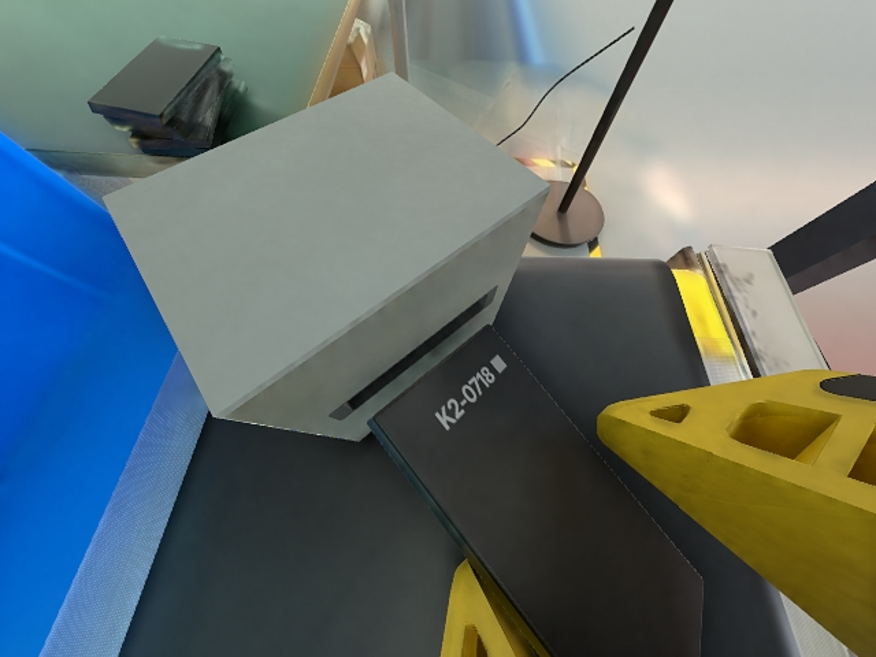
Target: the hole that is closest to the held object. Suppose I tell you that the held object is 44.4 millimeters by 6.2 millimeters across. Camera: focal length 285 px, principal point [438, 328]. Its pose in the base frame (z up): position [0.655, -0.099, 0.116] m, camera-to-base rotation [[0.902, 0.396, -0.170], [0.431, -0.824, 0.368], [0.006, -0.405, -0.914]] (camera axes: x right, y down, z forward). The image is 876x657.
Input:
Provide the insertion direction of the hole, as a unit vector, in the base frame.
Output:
[-0.91, 0.41, 0.00]
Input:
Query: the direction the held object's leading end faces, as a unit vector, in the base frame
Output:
[-0.89, 0.40, 0.22]
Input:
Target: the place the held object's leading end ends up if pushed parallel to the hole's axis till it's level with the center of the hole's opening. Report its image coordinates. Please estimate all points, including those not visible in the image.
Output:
[422, 347]
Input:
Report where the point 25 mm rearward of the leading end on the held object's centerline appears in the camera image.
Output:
[500, 443]
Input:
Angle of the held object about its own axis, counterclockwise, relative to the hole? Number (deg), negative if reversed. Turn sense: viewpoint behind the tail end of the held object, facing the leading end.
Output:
-24
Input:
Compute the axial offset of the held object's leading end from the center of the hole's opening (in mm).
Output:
6
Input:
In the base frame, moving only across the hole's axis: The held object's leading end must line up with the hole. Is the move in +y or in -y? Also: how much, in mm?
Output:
0 mm
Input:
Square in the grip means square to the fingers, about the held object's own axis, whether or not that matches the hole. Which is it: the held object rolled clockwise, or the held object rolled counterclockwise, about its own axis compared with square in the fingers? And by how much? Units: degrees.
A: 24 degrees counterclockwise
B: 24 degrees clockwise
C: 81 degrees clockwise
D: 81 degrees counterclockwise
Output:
B
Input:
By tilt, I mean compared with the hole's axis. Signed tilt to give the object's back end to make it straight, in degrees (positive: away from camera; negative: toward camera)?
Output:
-12°
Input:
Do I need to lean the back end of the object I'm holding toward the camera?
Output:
Yes.
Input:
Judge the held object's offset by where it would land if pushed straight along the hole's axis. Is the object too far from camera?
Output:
No
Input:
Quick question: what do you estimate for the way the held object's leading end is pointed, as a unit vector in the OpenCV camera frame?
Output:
[-0.63, -0.77, 0.10]
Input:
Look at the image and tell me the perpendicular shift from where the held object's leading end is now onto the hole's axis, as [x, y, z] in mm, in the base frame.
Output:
[0.0, 0.1, -2.6]
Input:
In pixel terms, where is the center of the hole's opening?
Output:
[422, 350]
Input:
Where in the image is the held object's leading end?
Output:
[436, 364]
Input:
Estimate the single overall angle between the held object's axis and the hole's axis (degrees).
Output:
13
